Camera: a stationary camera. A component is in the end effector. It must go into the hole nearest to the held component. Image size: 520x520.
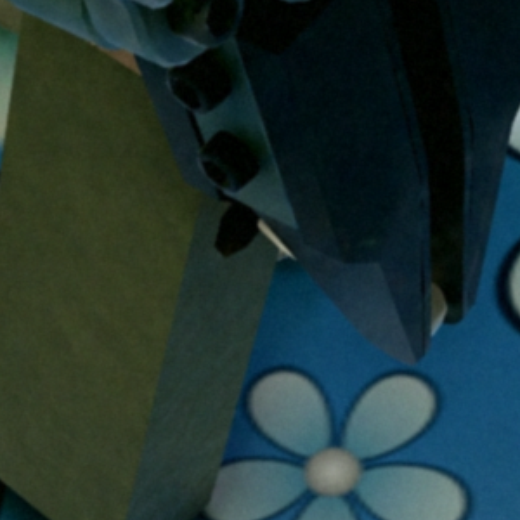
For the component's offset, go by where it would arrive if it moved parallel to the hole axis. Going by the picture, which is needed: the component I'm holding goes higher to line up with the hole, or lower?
lower

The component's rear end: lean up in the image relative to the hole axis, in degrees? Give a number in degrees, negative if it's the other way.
0

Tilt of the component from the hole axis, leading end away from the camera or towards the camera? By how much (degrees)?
1° towards

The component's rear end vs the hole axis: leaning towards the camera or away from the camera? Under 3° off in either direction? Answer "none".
none

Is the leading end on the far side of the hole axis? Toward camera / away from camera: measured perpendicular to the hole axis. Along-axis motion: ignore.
Yes

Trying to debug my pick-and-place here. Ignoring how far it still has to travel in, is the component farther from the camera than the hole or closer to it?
Farther
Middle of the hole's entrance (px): (245, 218)
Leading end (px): (267, 216)
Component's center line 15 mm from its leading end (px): (371, 283)
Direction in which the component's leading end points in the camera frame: [-0.73, -0.55, 0.41]

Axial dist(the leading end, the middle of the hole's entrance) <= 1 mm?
Yes
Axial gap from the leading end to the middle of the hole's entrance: 0.1 mm
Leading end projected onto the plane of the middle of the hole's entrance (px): (266, 215)
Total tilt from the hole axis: 1°
